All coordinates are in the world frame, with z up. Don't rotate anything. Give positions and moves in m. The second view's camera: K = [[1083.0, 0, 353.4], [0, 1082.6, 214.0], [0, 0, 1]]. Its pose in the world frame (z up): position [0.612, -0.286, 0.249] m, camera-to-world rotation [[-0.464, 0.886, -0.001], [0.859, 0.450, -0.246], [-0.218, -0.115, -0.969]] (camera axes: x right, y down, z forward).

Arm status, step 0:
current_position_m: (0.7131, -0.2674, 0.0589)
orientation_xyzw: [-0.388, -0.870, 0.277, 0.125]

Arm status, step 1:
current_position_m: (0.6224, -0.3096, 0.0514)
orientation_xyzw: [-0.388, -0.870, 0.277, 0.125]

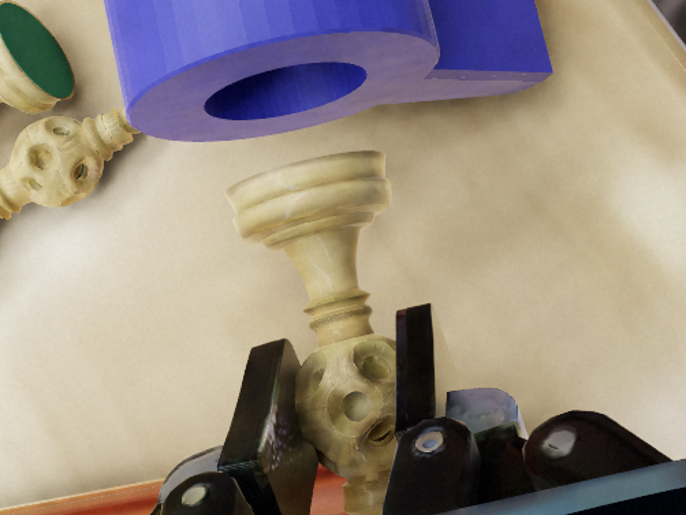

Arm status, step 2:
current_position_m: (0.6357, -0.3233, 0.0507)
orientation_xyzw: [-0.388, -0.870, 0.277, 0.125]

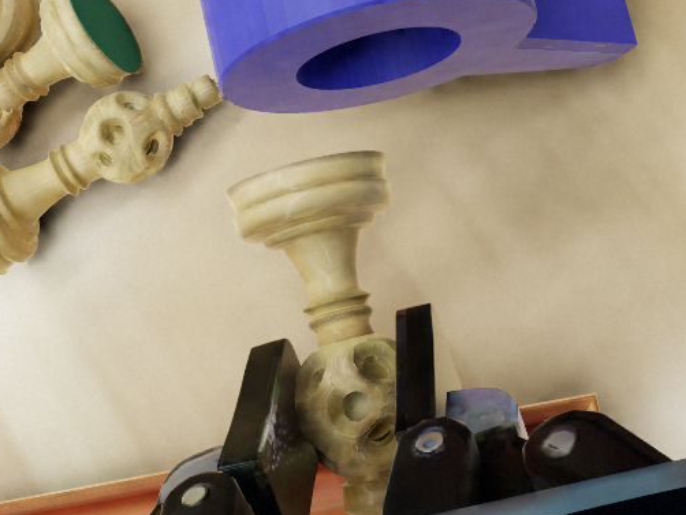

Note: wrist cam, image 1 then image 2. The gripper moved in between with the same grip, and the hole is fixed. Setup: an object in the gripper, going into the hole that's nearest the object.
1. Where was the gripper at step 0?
(0.7131, -0.2674, 0.0589)

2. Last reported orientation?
[-0.388, -0.870, 0.277, 0.125]
